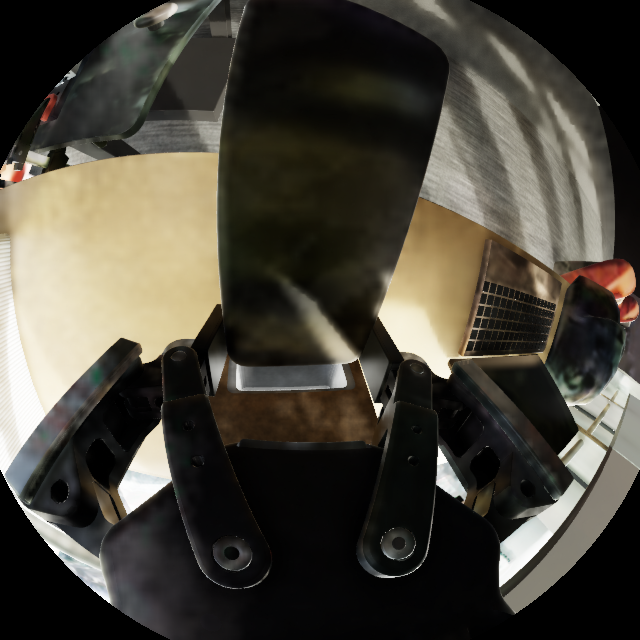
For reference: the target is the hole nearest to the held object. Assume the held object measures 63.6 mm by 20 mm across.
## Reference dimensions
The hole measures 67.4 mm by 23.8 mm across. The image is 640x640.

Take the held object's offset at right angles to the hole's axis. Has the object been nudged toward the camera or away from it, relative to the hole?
Toward it
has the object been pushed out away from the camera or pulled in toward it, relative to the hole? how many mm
pulled in toward the camera, 8.6 mm
